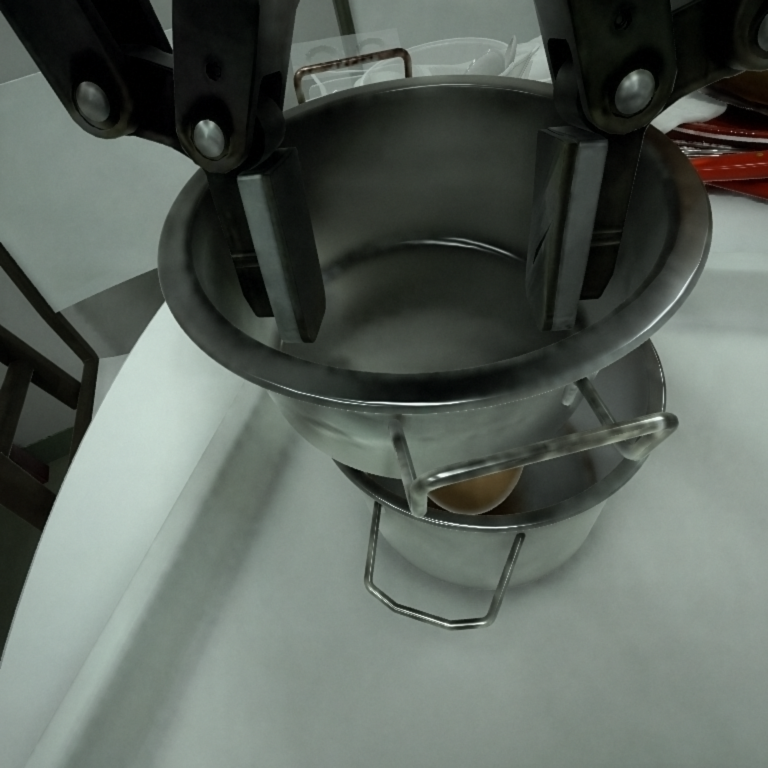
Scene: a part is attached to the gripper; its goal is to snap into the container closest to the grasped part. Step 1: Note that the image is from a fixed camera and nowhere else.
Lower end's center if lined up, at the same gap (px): (475, 339)
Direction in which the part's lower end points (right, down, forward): [0.11, 0.58, 0.81]
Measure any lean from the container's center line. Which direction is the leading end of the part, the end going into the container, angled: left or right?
left
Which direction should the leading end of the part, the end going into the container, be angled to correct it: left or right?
right
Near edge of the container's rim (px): (493, 515)
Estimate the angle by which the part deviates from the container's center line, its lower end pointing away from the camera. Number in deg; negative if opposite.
+3
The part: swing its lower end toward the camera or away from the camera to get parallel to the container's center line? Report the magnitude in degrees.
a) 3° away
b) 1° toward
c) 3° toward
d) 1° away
c
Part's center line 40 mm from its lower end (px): (417, 209)
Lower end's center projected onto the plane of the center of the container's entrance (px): (427, 363)
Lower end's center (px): (424, 339)
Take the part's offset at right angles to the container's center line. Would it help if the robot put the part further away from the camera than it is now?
No
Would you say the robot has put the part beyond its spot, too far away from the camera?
Yes
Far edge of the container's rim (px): (463, 265)
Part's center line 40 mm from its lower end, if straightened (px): (405, 205)
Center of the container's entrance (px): (475, 363)
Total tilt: 4°
